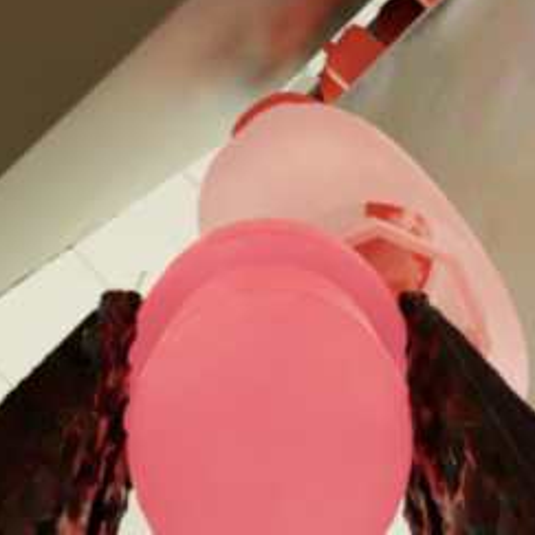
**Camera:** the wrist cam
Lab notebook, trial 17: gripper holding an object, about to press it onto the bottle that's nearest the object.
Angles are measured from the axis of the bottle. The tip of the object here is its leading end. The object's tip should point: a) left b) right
b

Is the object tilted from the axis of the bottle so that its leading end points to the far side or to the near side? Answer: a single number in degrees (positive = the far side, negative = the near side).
3

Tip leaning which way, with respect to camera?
Away from the camera.
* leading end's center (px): (269, 359)
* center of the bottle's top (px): (379, 340)
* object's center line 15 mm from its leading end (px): (269, 398)
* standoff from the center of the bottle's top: 2.4 mm
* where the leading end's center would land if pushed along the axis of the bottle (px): (269, 353)
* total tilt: 4 degrees
